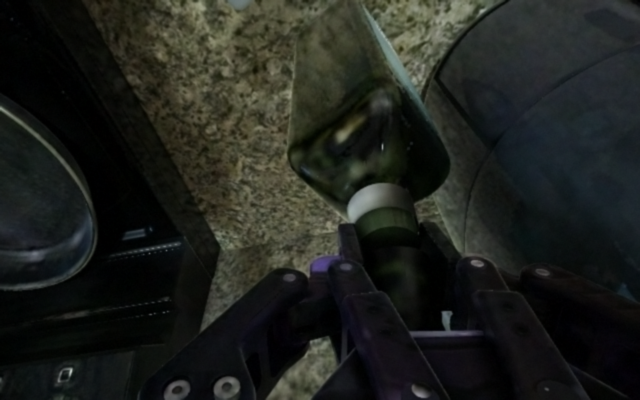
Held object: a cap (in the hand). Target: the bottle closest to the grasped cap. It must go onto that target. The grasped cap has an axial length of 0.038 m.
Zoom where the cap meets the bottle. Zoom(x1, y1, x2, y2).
zoom(330, 190, 460, 320)
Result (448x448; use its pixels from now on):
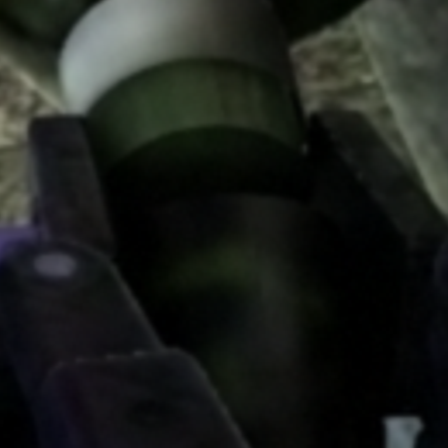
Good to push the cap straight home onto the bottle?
Not yet. Swing the cap's tail end 3 deg to the right and 12 deg toward the viewer, pivoting on its leading end. Then guide it straight on.
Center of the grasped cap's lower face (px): (213, 260)
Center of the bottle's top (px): (203, 205)
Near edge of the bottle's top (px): (186, 127)
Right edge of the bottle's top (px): (314, 183)
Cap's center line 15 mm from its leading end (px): (231, 381)
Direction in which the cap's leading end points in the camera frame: [-0.02, -0.79, 0.61]
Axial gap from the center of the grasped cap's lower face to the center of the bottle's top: 9.1 mm
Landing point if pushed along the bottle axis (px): (201, 204)
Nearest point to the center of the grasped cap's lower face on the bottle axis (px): (215, 261)
